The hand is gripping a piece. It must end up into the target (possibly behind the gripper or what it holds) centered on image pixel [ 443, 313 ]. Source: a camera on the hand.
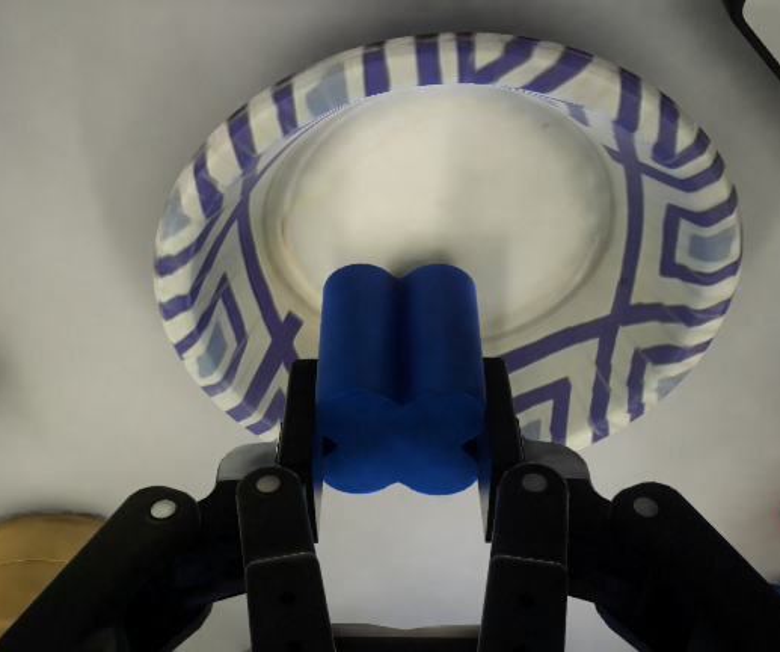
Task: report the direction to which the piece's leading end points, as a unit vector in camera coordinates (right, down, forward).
[0.02, -0.70, 0.72]
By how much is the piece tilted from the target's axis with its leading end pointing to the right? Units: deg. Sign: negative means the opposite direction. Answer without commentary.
1
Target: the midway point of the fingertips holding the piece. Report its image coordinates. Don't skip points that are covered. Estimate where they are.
(397, 385)
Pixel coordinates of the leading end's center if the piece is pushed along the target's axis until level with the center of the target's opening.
(397, 288)
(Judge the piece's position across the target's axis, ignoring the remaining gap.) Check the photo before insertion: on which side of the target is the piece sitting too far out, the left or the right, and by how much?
The left, 11.4 mm
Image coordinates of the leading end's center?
(398, 318)
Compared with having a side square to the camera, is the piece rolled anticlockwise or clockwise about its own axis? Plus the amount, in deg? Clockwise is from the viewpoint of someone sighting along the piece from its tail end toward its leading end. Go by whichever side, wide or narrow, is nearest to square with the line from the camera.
2° clockwise
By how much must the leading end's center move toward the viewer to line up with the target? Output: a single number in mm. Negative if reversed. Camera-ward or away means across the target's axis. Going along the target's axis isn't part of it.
-9.7
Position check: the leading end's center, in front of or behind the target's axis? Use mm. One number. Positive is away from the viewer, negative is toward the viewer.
-9.7
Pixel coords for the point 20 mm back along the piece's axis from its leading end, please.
(400, 379)
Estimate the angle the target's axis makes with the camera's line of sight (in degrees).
43
